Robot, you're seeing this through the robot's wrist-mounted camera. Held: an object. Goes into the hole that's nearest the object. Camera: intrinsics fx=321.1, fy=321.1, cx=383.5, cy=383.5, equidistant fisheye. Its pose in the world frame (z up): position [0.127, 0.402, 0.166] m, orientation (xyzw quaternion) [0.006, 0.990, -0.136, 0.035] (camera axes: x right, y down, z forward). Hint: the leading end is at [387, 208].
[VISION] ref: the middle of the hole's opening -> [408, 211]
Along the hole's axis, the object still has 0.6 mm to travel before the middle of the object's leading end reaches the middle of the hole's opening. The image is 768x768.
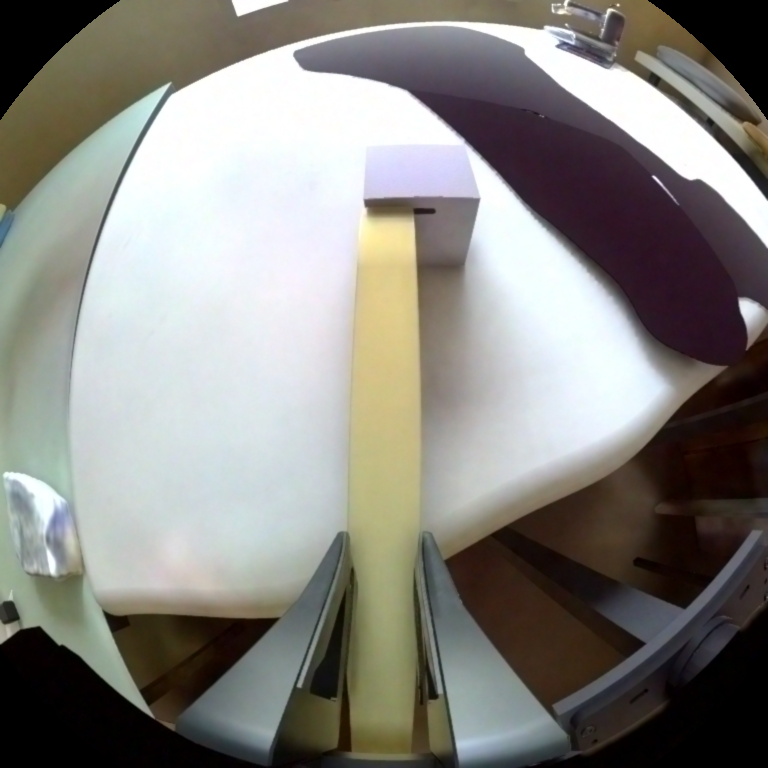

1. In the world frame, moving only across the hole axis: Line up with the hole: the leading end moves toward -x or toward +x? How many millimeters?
-x, 11 mm
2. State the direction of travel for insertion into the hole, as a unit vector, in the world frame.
[0.00, -1.00, 0.00]
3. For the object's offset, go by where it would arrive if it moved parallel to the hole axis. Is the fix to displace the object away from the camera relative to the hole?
Yes
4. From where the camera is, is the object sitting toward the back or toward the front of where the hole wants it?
front
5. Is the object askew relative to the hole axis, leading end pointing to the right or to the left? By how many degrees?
Right, 1 degree
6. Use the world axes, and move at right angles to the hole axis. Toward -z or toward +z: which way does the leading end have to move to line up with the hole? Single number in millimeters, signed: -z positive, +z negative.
3
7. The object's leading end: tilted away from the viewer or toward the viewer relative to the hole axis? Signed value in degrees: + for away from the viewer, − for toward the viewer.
0
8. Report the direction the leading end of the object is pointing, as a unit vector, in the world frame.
[-0.01, -1.00, 0.00]
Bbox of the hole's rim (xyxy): [381, 208, 436, 215]
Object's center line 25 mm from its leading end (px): [386, 245]
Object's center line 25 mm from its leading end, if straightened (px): [387, 245]
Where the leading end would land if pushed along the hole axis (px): [387, 208]
